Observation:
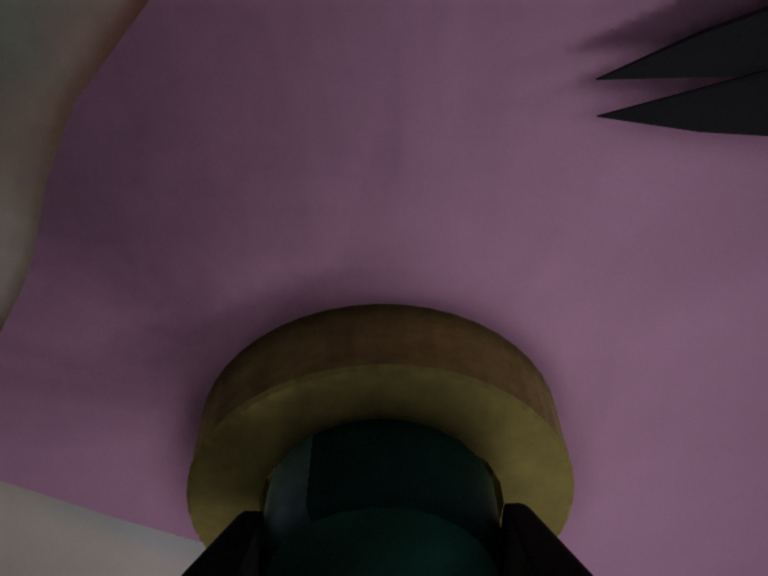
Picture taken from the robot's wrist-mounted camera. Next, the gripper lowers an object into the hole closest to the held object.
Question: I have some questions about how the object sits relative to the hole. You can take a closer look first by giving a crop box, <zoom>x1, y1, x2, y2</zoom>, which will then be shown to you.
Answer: <zoom>120, 126, 570, 576</zoom>
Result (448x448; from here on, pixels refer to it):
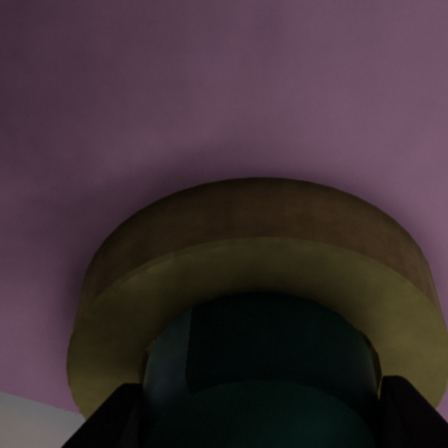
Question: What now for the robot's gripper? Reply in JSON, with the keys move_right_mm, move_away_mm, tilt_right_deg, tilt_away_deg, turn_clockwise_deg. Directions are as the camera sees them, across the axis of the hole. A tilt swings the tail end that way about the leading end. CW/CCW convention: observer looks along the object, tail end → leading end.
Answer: {"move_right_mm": 0.0, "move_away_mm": 4.1, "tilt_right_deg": 1, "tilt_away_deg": 5, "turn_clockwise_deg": 0}
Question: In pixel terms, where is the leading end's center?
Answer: [260, 378]
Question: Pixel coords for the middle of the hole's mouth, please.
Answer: [260, 383]
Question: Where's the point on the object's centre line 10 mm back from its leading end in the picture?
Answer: [260, 432]
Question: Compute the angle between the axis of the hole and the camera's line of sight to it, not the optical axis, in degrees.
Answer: 52°
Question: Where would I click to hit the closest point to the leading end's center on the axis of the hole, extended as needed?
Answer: [260, 396]
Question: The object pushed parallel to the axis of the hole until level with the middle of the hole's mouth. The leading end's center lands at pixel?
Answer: [259, 365]
